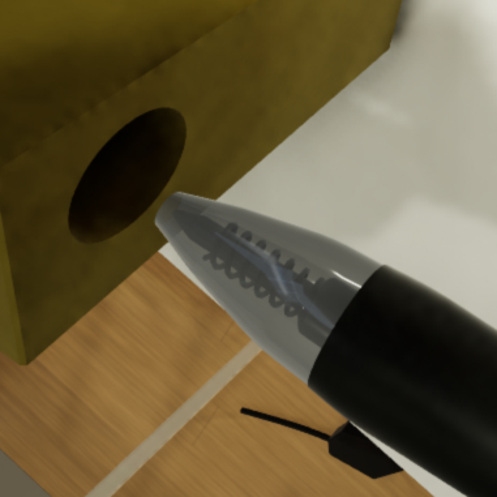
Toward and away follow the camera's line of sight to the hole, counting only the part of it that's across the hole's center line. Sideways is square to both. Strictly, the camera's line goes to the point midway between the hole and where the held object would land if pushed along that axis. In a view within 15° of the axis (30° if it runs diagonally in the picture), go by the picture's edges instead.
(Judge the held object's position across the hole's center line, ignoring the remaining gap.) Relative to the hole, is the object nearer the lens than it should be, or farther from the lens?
Nearer
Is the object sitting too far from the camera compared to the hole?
No
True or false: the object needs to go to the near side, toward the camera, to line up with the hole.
False
